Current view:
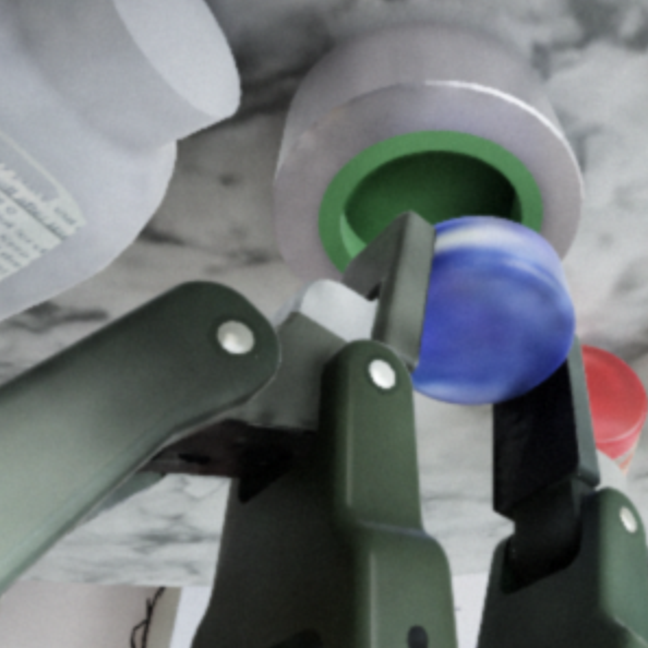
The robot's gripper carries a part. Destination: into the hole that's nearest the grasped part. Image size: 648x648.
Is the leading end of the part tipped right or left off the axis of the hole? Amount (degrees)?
right, 3.9°
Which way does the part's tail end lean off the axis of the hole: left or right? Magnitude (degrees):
left, 3.9°
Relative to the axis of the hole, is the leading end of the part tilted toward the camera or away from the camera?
away
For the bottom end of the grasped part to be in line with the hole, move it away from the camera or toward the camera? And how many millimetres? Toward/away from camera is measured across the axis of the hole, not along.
toward, 3.4 mm
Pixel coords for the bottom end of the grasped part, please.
(475, 292)
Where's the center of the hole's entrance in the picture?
(433, 227)
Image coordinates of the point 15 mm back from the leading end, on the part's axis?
(479, 338)
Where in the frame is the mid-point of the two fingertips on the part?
(468, 298)
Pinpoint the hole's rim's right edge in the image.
(522, 213)
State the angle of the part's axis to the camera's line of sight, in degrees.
37.0°
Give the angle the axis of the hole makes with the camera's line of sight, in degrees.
39.6°
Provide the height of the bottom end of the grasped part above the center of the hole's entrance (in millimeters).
19.7 mm
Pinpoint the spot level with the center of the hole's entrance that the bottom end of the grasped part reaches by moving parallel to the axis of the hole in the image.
(464, 233)
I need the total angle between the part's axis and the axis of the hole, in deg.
10.2°
